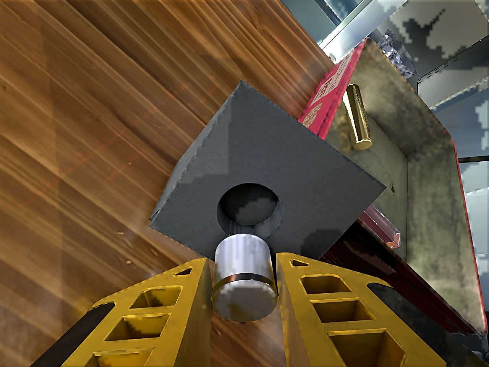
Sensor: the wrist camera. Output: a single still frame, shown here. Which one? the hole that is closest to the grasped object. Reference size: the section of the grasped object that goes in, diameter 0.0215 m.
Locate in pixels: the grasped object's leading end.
x=242, y=252
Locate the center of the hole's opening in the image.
x=249, y=213
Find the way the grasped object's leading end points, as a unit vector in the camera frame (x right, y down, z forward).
[-0.04, -0.53, 0.84]
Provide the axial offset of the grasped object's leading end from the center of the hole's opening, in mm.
2.7 mm
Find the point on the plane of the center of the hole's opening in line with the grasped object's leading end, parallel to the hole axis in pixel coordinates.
x=242, y=248
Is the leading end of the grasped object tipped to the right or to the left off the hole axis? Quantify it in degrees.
Left, 1 deg
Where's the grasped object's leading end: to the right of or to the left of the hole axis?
Left
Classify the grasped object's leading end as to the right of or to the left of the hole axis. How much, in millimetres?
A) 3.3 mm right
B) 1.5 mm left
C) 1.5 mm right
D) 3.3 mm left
D
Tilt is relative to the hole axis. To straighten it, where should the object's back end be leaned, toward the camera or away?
It should be leaned toward the camera.
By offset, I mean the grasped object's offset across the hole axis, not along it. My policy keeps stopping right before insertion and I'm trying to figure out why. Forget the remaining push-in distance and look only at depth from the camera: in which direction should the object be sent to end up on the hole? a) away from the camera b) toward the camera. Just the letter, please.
b
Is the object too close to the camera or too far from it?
Too far
